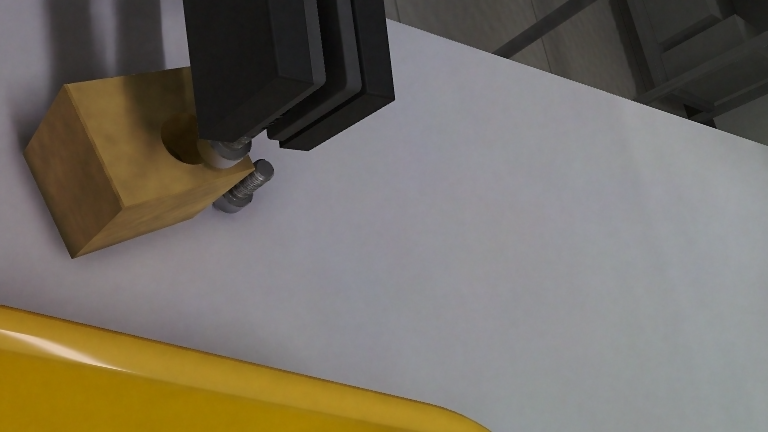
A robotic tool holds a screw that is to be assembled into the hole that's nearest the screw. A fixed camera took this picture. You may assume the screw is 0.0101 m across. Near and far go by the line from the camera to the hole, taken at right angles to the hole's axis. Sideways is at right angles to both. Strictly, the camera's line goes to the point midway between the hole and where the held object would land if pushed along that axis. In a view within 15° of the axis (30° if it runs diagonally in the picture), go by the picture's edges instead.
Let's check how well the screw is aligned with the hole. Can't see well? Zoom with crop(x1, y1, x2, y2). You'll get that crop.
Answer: crop(110, 80, 270, 240)
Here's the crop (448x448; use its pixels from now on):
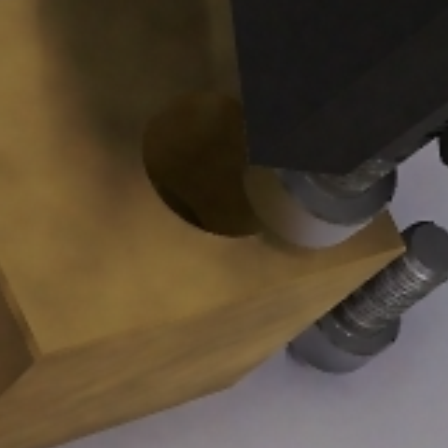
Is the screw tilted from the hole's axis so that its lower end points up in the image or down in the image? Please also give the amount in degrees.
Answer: Up, 2°
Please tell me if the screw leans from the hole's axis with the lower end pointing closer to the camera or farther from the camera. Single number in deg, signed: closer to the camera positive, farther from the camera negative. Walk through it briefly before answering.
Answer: If it were straight, the screw would be seen about 37° from end-on
It's seen about 34° from end-on
Its top leans 37 - 34 = 3° closer to the camera, so its lower end points farther from the camera
Answer: -3
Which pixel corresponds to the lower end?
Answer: (301, 187)
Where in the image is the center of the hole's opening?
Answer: (219, 163)
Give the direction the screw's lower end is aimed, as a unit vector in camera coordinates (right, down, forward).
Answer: [-0.63, 0.27, 0.73]
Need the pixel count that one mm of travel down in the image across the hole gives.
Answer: 13.9
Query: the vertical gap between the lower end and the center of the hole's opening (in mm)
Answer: 2.4 mm
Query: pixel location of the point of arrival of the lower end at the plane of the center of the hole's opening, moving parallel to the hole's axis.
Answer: (287, 200)
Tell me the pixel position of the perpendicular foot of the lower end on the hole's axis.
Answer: (233, 150)
